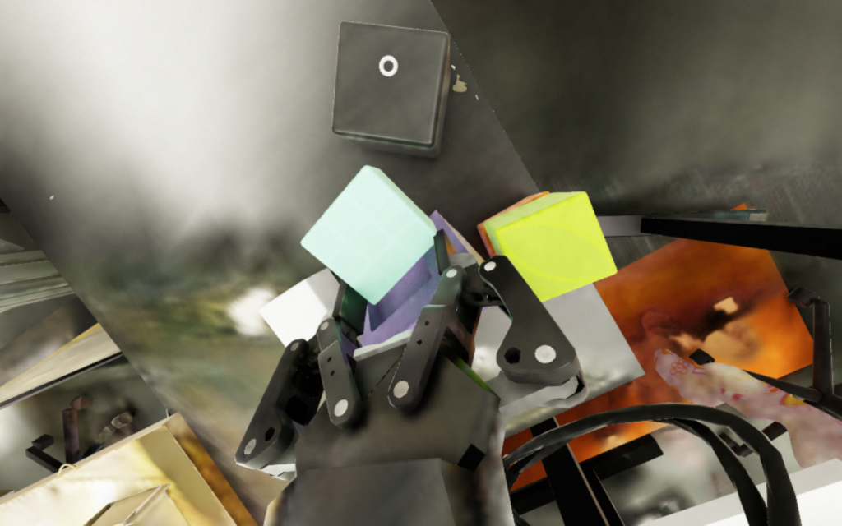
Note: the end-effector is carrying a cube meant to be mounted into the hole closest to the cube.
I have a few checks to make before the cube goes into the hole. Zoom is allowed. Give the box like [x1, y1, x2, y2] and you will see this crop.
[320, 150, 590, 420]
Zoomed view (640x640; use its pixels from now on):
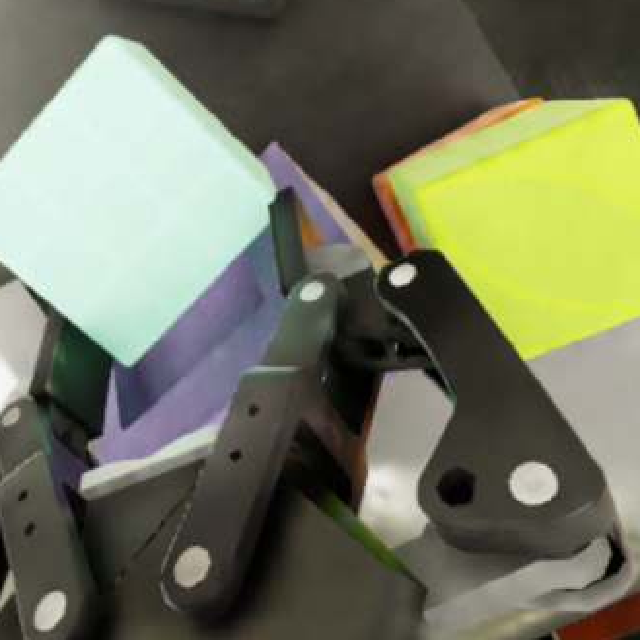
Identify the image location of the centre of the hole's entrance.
(177,316)
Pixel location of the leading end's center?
(207,263)
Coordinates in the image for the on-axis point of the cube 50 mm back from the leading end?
(74,144)
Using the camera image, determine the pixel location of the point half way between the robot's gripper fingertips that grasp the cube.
(187,256)
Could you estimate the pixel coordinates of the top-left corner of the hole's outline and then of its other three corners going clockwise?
(107,328), (225,214), (267,301), (121,434)
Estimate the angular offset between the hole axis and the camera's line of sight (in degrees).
61 degrees
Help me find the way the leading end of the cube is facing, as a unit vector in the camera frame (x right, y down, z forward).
[0.73, 0.65, 0.20]
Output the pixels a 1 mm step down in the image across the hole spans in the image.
3.1
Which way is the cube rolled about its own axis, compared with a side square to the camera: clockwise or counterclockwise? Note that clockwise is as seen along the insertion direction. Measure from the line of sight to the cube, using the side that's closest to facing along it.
Clockwise
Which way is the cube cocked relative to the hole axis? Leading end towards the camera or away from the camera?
Towards
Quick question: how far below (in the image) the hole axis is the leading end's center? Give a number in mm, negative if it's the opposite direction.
-18.7
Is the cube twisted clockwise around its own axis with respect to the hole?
No
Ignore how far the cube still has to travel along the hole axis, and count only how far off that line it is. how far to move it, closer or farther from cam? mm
farther, 22.3 mm
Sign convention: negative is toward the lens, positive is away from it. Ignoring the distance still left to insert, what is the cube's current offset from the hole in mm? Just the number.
-22.3
